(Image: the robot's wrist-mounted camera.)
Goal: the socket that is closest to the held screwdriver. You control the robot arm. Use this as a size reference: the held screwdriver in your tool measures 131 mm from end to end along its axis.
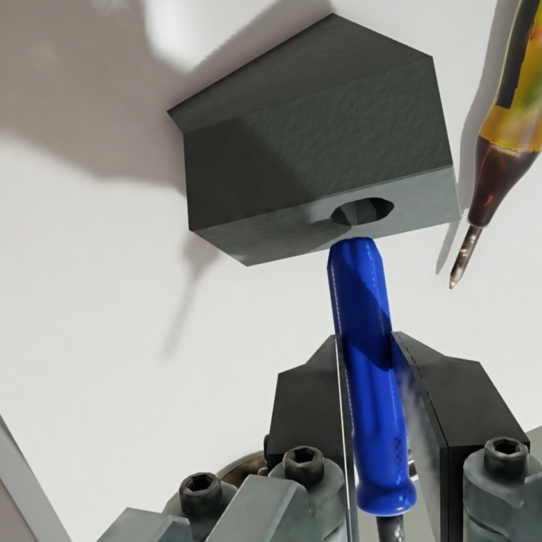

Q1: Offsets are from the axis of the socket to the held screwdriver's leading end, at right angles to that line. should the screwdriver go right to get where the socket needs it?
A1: yes

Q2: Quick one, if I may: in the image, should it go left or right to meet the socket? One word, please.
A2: right

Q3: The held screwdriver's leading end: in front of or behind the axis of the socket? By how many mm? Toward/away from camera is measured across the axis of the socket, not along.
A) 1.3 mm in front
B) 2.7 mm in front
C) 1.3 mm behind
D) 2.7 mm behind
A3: D

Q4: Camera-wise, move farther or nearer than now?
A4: Nearer

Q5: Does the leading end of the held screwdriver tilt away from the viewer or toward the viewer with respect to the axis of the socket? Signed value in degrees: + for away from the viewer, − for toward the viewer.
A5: -11

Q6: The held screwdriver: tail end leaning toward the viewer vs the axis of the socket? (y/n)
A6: No
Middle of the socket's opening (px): [361, 212]
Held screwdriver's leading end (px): [351, 239]
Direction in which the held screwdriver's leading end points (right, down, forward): [-0.13, -0.99, 0.06]
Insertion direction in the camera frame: [-0.10, -0.96, 0.25]

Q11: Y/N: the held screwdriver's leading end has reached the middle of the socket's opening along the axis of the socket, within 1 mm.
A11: No
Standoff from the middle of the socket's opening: 5.7 mm
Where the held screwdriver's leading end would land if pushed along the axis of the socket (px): [348, 218]
